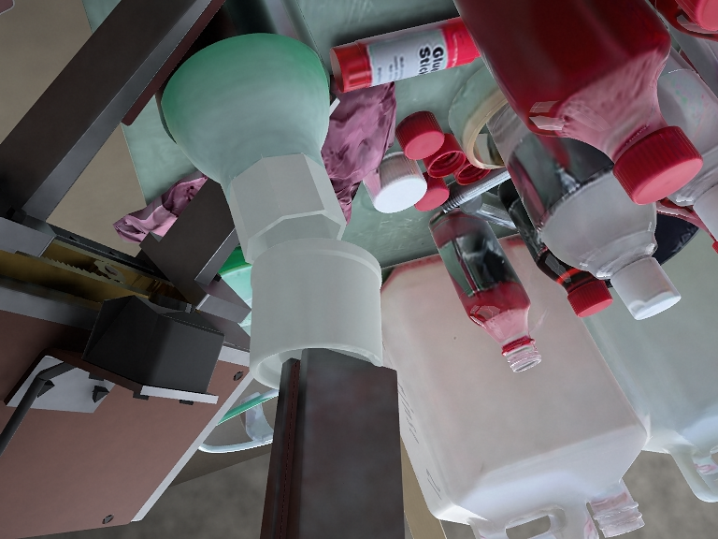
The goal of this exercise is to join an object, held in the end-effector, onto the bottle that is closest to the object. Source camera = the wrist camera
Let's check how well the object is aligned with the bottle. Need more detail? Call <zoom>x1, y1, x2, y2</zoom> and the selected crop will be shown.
<zoom>210, 150, 450, 390</zoom>
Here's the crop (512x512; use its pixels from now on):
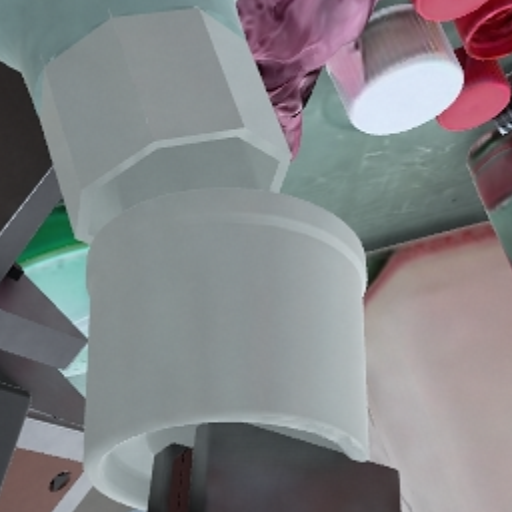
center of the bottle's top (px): (184, 197)
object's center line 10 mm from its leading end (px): (227, 335)
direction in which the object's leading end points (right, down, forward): [-0.04, -0.85, 0.52]

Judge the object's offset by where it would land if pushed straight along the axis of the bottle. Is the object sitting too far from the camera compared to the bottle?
Yes

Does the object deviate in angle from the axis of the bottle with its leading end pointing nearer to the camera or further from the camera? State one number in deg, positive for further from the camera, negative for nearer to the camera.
6

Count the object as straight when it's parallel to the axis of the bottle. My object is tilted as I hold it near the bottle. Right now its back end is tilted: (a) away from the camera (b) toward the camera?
b

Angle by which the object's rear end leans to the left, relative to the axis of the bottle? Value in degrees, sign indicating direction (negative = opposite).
17

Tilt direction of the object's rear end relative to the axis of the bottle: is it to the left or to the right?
left
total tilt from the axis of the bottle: 18 degrees
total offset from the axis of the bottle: 4.9 mm
